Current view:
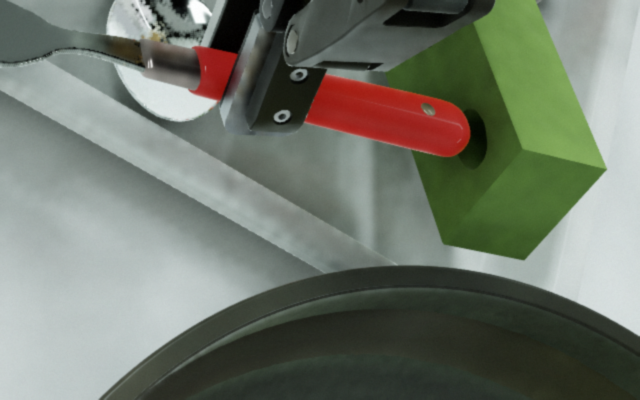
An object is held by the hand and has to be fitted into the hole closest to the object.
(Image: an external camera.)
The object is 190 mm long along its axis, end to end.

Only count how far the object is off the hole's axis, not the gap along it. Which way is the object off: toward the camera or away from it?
Toward the camera, 1.5 mm.

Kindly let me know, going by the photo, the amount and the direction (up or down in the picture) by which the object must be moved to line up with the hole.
Down, 1.1 mm
